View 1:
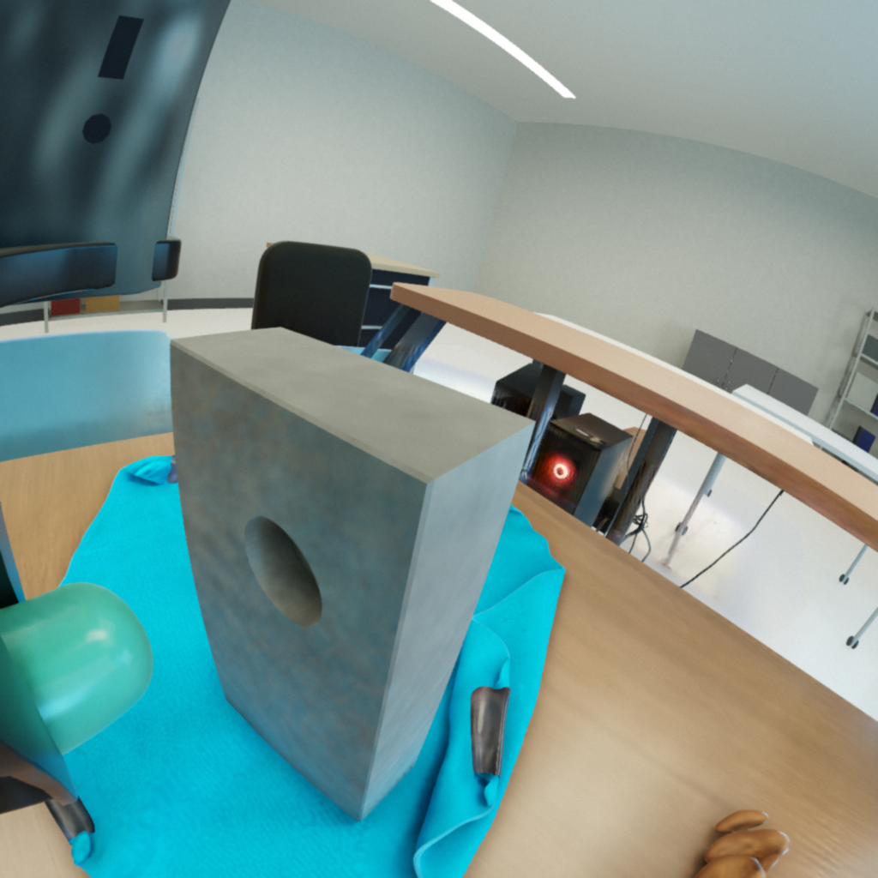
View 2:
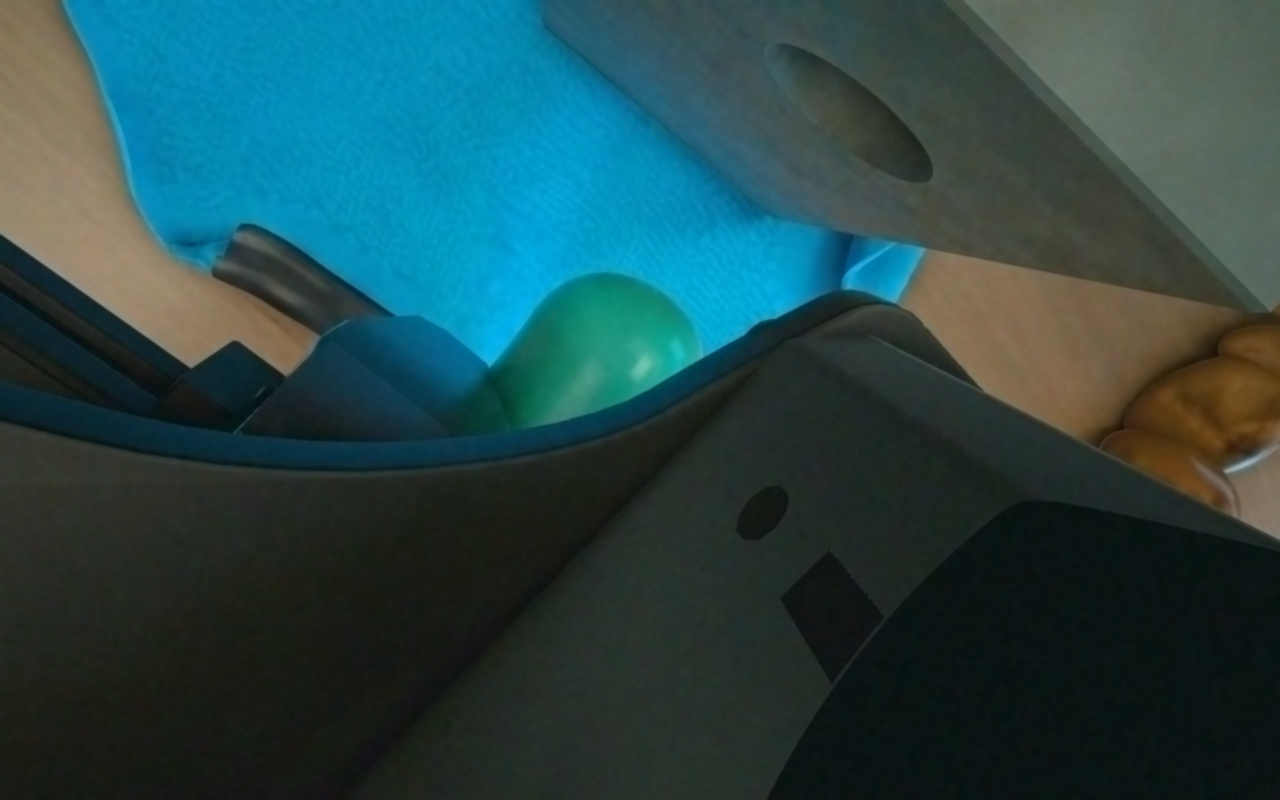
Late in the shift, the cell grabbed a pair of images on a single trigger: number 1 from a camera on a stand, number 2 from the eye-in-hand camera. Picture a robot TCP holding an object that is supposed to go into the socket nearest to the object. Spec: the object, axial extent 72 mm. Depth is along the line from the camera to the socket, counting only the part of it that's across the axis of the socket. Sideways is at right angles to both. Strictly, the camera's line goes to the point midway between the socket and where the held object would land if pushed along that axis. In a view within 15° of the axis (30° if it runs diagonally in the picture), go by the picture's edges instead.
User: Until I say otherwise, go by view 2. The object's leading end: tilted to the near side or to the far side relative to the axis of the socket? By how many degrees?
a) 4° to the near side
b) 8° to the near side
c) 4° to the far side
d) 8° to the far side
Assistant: c
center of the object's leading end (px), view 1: [146, 634]
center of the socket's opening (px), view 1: [279, 573]
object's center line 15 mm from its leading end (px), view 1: [68, 659]
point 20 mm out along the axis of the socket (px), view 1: [192, 620]
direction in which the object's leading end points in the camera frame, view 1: [0.66, -0.15, 0.73]
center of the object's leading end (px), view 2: [676, 303]
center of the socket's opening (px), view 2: [846, 116]
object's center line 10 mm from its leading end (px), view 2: [616, 362]
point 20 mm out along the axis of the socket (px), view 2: [735, 259]
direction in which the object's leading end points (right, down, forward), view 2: [0.72, -0.69, -0.10]
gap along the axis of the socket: 28.3 mm
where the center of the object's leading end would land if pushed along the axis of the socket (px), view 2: [830, 103]
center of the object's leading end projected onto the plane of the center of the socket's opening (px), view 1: [272, 568]
